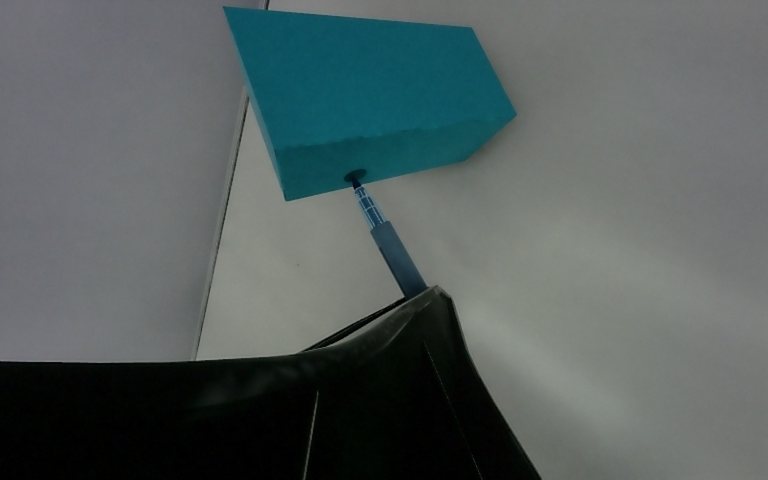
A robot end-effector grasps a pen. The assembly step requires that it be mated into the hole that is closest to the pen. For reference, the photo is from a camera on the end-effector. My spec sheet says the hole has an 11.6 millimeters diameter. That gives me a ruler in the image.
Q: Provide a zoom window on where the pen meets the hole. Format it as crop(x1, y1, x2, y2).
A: crop(280, 160, 400, 280)
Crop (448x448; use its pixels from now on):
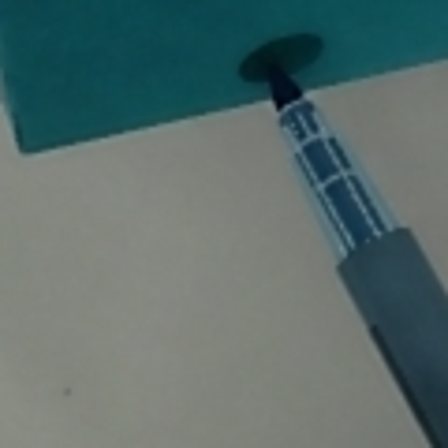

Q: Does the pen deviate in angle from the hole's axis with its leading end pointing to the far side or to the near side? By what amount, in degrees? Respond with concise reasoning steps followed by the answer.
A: If it were straight, the pen would be seen about 66° from end-on
It's seen about 67° from end-on
Its rear end leans 67 - 66 = 1° to the far side, so its leading end points to the near side
So: near side, 1 degree

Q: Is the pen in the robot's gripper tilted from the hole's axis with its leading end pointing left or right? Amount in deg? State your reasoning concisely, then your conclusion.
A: Leading end at [271, 69]
30 mm back along its center line: [384, 270]
If it were straight, that would be at [357, 282]
The difference has a component of 30.2 px right
At about 7.98 px/mm, that's 30.2 / 7.98 = 3.8 mm
Its rear end leans asin(3.8 / 30) = 7° that way, so its leading end points left
So: left, 7 degrees
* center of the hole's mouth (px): [281, 59]
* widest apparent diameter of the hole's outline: 91 px
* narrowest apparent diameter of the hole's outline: 39 px
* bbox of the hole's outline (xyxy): [238, 33, 323, 83]
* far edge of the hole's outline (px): [288, 76]
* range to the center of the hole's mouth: 11.2 cm
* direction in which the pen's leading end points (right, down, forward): [-0.49, -0.87, 0.11]
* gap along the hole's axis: 0.4 mm
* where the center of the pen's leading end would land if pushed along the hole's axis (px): [270, 67]
